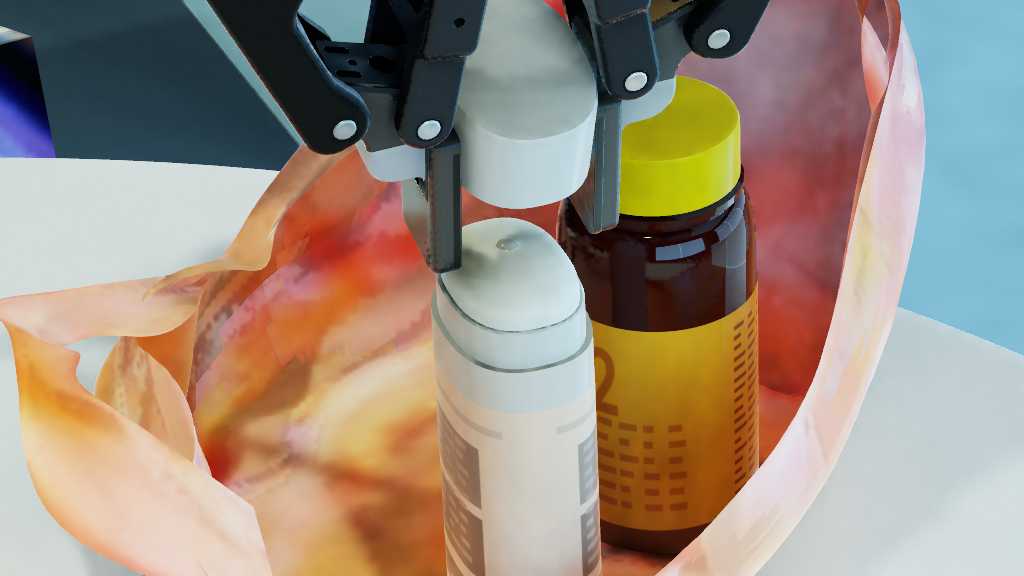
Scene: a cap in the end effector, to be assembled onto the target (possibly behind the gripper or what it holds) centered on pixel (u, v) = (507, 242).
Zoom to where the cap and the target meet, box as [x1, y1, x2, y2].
[370, 0, 700, 330]
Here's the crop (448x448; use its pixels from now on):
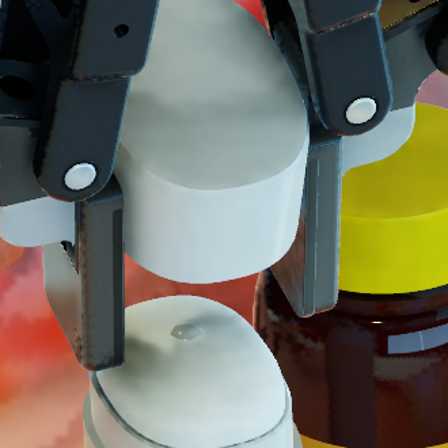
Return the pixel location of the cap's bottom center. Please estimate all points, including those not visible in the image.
[185, 177]
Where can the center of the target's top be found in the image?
[187, 328]
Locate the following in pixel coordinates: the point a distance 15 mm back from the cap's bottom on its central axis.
[192, 111]
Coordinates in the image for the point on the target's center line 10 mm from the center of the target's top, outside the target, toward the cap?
[184, 274]
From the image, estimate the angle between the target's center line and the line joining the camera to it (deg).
58
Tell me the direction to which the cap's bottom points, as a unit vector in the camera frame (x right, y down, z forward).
[-0.07, 0.65, 0.76]
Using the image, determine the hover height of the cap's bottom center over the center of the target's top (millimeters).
24.8
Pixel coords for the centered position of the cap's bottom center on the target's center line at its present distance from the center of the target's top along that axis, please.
[180, 192]
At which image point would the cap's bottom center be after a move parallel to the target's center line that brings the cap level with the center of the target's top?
[191, 313]
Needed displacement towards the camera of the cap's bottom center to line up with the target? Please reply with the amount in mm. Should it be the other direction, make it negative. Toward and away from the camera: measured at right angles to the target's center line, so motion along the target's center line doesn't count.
4.4
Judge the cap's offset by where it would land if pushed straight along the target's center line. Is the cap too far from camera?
Yes
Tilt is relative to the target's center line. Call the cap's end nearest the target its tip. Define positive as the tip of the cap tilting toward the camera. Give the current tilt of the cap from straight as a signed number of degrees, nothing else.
-17
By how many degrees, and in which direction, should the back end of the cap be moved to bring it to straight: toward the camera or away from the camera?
17°, away from the camera
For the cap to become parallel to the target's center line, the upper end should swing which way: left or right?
left
